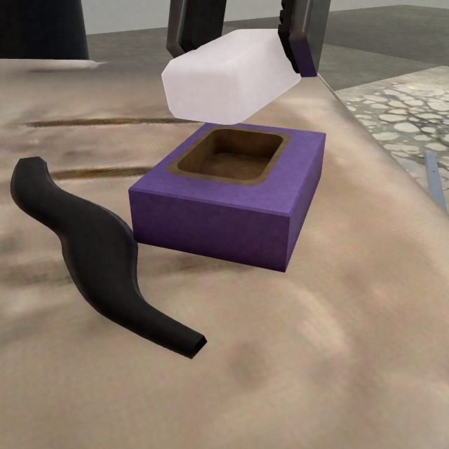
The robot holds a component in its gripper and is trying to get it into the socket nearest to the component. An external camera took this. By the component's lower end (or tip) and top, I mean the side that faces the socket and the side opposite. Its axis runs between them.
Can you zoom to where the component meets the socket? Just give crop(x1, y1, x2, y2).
crop(120, 0, 340, 220)
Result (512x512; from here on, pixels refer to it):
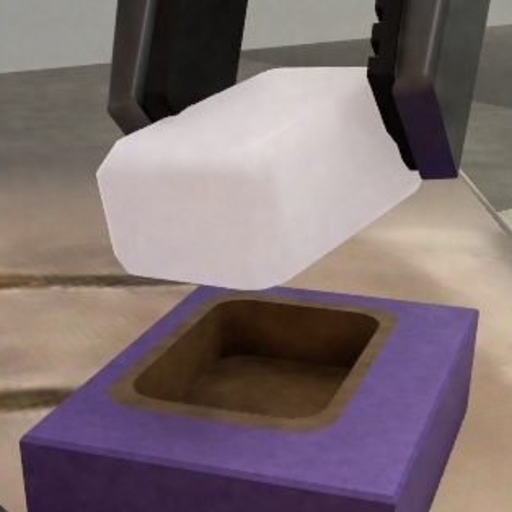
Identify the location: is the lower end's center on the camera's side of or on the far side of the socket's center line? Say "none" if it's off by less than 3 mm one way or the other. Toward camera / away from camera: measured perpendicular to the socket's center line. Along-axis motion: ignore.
Camera's side
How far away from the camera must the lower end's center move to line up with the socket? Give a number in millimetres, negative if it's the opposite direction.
5.0
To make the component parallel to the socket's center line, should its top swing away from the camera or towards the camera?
Away
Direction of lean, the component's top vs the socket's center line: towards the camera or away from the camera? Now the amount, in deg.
Towards, 4°
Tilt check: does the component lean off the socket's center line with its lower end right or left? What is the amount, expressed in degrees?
Right, 9°
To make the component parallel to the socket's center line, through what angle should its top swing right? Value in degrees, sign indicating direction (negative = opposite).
9
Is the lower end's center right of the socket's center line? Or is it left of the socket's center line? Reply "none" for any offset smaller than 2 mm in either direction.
none
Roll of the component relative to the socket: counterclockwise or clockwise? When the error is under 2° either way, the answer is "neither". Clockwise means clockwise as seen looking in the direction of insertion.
Clockwise
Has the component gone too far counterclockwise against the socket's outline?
No
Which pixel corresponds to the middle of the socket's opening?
[264, 351]
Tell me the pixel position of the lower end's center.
[277, 231]
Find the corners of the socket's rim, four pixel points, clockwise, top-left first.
[119, 393], [224, 296], [386, 315], [316, 423]
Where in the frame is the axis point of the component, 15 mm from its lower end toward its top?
[261, 112]
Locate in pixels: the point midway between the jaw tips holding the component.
[287, 126]
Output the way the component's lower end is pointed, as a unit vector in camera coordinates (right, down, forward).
[0.15, 0.82, 0.56]
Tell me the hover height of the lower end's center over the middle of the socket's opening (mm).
18.6 mm
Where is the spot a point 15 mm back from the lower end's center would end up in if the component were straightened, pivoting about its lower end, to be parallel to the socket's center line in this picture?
[280, 109]
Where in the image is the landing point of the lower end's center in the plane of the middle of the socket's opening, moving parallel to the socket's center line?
[275, 365]
